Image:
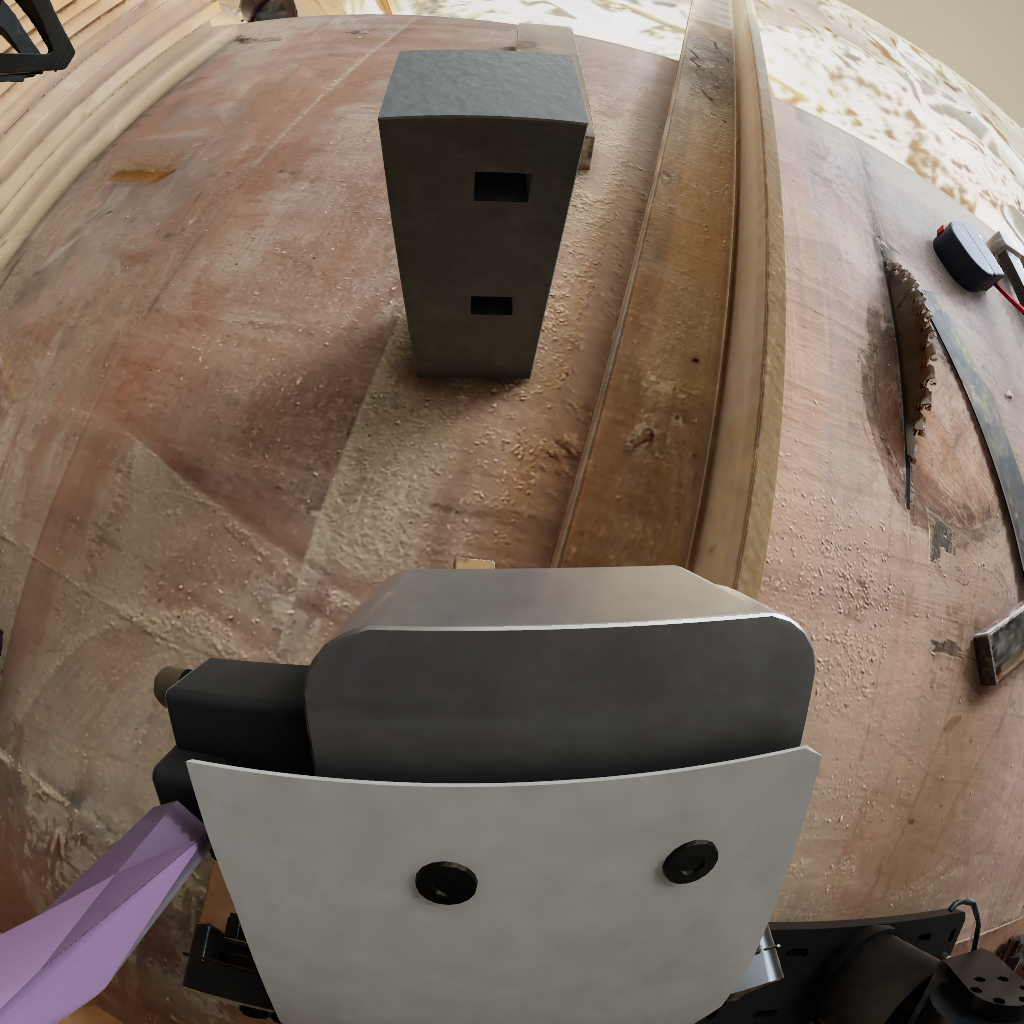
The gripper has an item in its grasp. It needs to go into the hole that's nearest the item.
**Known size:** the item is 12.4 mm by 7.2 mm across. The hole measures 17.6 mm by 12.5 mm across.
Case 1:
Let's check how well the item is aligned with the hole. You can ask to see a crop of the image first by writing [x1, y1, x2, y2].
[290, 220, 710, 640]
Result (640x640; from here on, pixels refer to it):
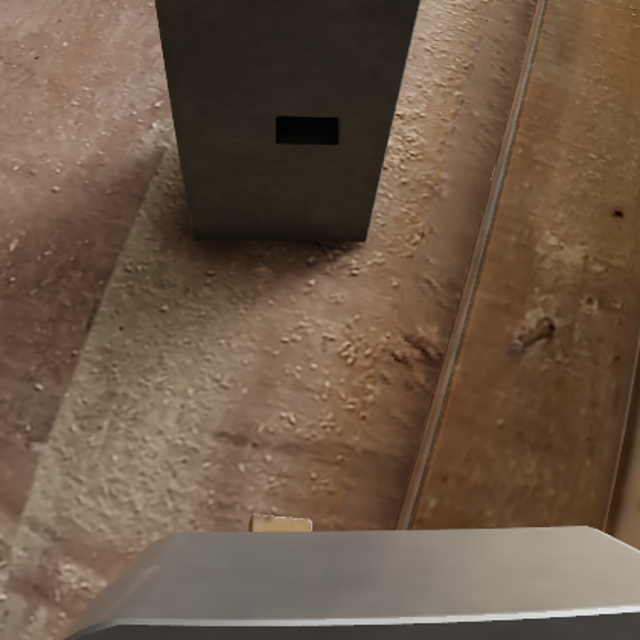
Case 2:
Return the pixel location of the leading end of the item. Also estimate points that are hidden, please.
(279, 518)
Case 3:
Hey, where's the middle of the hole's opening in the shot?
(308, 130)
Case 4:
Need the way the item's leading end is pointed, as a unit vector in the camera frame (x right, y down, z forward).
[-0.02, -0.96, 0.28]
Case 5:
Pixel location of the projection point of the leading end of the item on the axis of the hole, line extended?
(311, 526)
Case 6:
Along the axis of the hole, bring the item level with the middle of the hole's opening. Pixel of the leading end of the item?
(282, 104)
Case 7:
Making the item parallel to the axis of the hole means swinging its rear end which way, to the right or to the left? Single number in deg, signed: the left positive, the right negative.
0
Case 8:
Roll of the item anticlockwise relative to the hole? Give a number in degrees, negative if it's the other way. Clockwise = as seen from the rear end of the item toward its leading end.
-6
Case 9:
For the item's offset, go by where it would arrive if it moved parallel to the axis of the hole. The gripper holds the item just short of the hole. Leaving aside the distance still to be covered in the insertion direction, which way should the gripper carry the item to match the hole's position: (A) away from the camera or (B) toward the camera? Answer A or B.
A
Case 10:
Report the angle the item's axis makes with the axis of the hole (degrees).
1 deg
